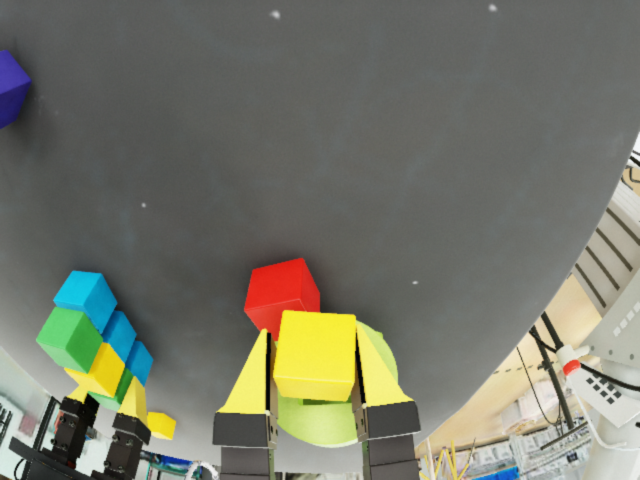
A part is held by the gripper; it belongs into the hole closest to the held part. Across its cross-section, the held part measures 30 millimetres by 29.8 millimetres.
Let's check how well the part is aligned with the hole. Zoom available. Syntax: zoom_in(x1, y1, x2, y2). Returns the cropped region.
zoom_in(250, 320, 390, 460)
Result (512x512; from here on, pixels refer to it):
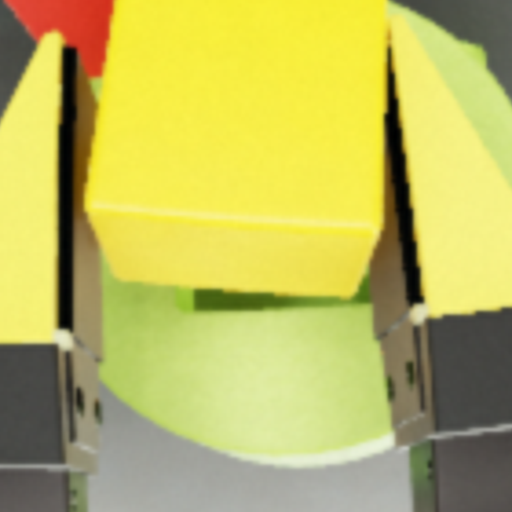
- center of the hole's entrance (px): (284, 205)
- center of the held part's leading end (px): (243, 181)
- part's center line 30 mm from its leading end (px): (242, 91)
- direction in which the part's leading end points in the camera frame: [-0.01, 0.68, 0.74]
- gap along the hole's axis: 17.2 mm
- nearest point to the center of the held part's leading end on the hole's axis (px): (274, 170)
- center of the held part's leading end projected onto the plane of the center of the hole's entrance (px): (256, 215)
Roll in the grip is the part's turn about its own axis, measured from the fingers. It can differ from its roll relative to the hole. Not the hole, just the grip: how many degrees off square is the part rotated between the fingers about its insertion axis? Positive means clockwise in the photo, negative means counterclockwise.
6°
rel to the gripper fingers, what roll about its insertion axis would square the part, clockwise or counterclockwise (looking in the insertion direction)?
counterclockwise
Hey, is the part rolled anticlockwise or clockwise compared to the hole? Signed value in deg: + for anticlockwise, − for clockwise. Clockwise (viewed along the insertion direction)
-6
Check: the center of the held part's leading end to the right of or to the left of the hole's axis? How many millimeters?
left, 4.2 mm
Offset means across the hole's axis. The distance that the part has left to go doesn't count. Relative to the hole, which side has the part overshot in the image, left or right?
Left
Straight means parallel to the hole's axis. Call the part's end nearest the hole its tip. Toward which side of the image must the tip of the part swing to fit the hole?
Right
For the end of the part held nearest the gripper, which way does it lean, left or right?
right
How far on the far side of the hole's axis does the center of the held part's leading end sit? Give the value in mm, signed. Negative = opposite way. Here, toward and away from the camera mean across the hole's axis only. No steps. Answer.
-0.1
